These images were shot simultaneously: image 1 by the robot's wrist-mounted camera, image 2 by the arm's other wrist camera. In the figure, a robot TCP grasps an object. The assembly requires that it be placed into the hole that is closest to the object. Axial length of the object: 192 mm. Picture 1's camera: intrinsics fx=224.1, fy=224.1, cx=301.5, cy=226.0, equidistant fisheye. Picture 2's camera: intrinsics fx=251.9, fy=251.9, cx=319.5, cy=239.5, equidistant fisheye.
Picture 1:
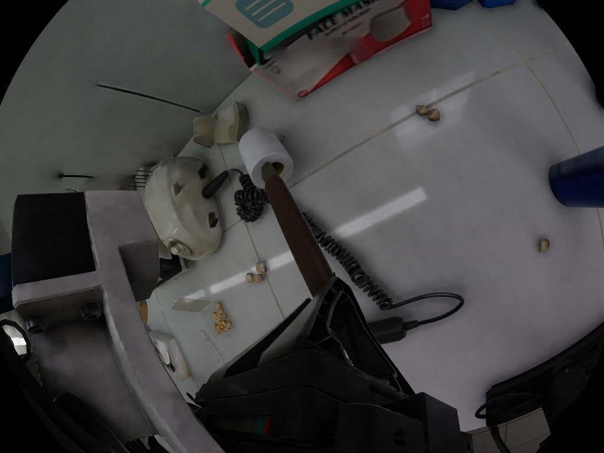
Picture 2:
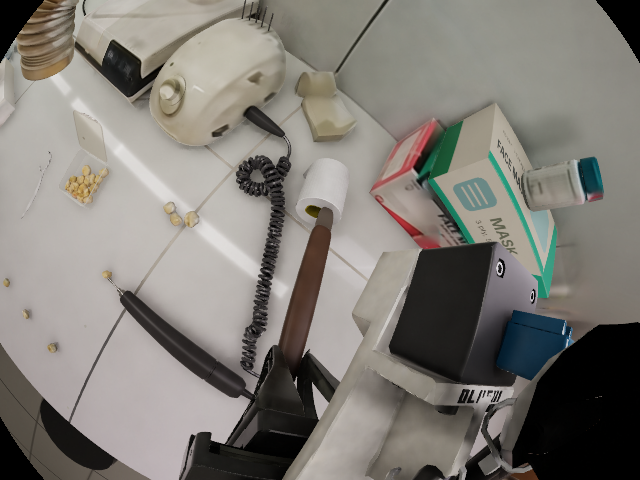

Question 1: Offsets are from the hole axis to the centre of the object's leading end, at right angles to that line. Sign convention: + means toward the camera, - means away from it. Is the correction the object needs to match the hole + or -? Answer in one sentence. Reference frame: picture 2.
The correction is -.
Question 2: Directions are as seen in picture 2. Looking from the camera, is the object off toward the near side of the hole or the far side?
Near side
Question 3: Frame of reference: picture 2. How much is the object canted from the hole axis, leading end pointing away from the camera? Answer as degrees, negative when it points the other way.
1
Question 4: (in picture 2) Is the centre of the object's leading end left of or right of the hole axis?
right
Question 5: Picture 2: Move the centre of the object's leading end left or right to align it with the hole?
left
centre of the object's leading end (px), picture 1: [264, 164]
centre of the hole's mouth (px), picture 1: [273, 172]
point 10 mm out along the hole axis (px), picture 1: [276, 178]
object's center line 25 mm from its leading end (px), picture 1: [272, 181]
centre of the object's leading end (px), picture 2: [328, 208]
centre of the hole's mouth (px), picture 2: [317, 213]
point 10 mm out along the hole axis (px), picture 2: [315, 221]
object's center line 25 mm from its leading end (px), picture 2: [322, 230]
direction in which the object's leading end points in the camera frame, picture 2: [0.22, -0.82, 0.52]
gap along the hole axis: 1.1 mm
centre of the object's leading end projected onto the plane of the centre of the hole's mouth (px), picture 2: [328, 207]
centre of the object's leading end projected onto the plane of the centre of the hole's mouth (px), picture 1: [263, 164]
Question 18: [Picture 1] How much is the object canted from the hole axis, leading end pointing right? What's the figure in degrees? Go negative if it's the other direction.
1
